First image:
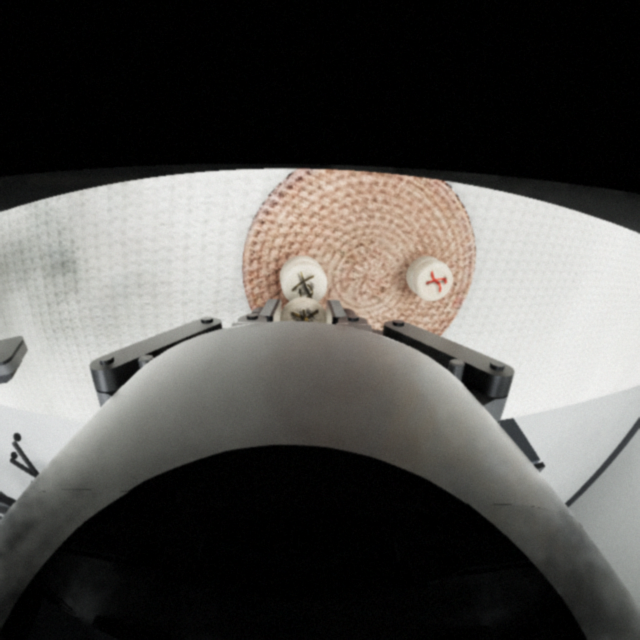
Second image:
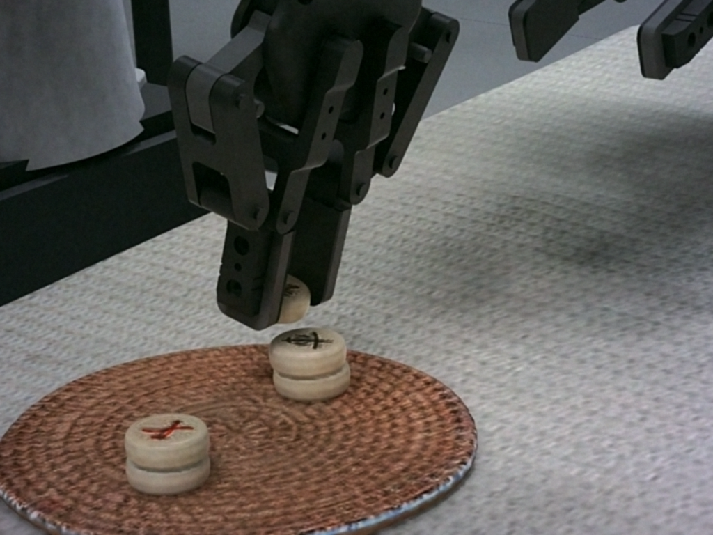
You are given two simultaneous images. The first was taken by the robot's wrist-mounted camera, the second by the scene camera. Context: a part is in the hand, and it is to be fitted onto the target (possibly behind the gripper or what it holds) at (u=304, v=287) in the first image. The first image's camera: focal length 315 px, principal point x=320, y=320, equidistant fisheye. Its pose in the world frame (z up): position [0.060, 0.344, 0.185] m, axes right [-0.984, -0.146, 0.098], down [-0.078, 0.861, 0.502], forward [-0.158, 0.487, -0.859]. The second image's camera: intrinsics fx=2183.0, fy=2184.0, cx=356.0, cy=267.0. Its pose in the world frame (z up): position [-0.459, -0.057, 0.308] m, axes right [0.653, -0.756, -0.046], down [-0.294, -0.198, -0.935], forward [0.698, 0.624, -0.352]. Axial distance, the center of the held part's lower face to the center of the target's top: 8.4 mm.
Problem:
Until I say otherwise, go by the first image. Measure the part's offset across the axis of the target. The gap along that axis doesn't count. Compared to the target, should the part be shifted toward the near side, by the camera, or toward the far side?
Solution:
Toward the near side, 15.7 mm.
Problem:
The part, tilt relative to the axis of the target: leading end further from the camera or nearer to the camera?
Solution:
further
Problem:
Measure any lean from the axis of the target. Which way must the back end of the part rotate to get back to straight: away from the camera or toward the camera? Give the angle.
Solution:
Away from the camera, 14°
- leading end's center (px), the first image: x=303, y=319
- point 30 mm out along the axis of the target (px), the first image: x=308, y=312
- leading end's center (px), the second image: x=269, y=308
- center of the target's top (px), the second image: x=306, y=340
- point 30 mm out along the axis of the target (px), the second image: x=302, y=257
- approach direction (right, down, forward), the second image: [0.05, 0.94, 0.35]
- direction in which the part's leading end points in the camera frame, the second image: [-0.19, 0.89, 0.42]
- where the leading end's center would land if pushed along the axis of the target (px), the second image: x=271, y=330
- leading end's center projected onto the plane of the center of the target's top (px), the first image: x=302, y=311
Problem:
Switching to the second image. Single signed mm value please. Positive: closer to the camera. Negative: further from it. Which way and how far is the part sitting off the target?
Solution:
-10.4
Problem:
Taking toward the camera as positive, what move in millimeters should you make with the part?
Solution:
10.4 mm
